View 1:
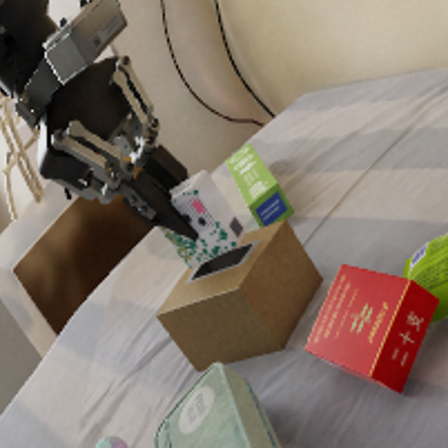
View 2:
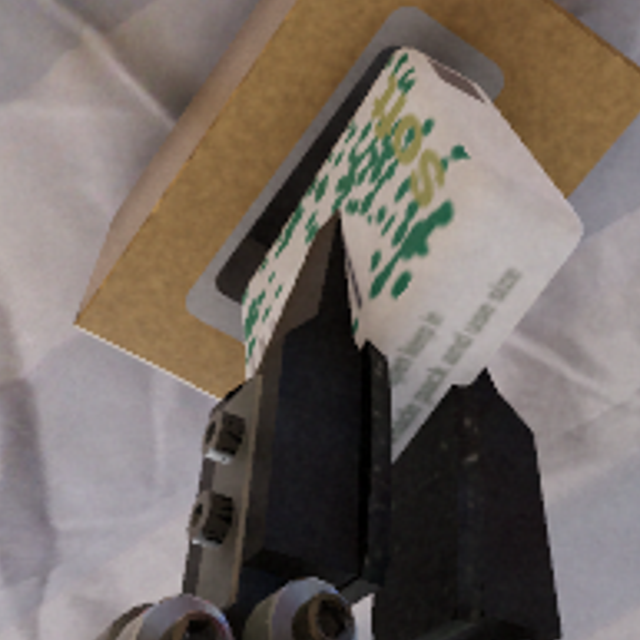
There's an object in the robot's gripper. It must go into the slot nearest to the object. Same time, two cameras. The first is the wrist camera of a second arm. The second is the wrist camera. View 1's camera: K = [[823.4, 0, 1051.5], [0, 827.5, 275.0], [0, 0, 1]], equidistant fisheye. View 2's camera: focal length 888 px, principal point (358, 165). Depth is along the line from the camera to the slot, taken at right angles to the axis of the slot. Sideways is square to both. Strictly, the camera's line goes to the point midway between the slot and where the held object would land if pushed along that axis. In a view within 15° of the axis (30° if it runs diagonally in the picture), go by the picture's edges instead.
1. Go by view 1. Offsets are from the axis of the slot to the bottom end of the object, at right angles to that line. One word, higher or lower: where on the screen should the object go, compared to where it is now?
lower

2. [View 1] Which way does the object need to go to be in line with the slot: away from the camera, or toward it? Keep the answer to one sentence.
It needs to go away from the camera.

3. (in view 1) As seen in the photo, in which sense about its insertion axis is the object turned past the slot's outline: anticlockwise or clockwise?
anticlockwise

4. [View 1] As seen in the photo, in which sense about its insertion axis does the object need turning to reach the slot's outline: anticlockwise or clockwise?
clockwise

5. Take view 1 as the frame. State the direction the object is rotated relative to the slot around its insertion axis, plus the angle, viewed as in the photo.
counterclockwise, 5°

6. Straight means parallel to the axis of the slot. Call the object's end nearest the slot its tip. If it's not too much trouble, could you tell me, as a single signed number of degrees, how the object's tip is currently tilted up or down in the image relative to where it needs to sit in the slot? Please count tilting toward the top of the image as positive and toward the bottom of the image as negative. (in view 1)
+5°

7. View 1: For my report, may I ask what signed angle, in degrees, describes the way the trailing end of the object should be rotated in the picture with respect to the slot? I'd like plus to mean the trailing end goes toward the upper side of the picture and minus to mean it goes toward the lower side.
+5°

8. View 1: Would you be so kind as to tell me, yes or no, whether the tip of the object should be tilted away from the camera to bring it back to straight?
No

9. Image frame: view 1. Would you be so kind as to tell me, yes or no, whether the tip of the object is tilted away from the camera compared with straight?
Yes

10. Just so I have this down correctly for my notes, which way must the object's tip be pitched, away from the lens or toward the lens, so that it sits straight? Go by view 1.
Toward
